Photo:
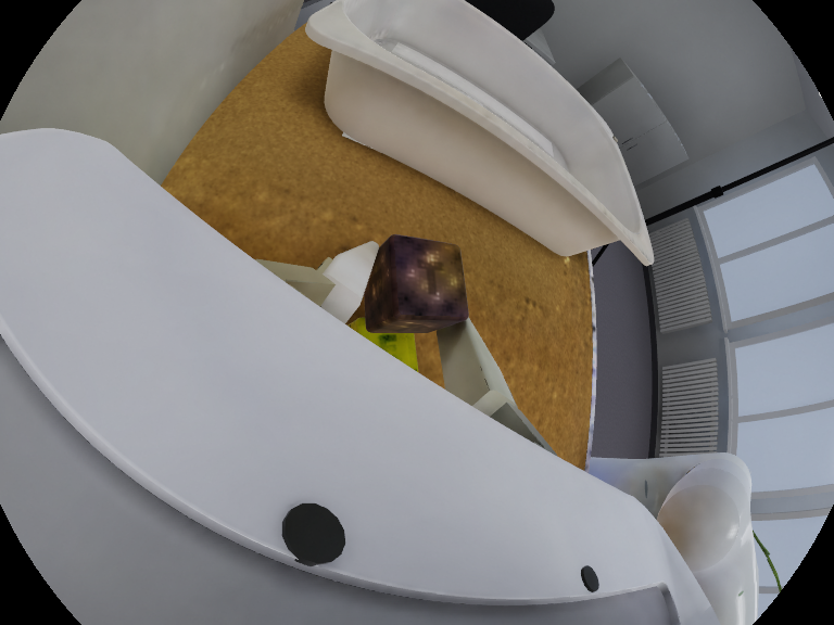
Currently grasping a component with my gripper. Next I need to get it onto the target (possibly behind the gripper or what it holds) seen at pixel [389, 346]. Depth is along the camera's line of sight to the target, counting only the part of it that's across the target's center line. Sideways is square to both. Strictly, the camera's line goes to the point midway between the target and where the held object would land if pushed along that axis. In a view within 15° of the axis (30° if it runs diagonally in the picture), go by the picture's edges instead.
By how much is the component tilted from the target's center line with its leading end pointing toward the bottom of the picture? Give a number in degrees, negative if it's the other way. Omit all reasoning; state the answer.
0
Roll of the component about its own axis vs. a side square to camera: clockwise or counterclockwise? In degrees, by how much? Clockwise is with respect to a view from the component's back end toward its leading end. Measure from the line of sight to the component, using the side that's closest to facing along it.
31° clockwise
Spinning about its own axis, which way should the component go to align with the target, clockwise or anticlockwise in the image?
It should go anticlockwise.
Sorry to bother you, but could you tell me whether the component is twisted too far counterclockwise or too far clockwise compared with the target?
Clockwise
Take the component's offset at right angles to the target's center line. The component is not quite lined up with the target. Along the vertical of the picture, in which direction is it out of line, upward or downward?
Upward
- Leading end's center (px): (395, 299)
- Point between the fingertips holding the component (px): (409, 290)
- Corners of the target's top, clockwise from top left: (358, 317), (412, 316), (419, 373), (364, 379)
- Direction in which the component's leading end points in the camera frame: [-0.48, 0.22, 0.85]
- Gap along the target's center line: 26.0 mm
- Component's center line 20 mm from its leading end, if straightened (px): (414, 287)
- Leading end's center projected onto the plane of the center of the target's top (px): (377, 310)
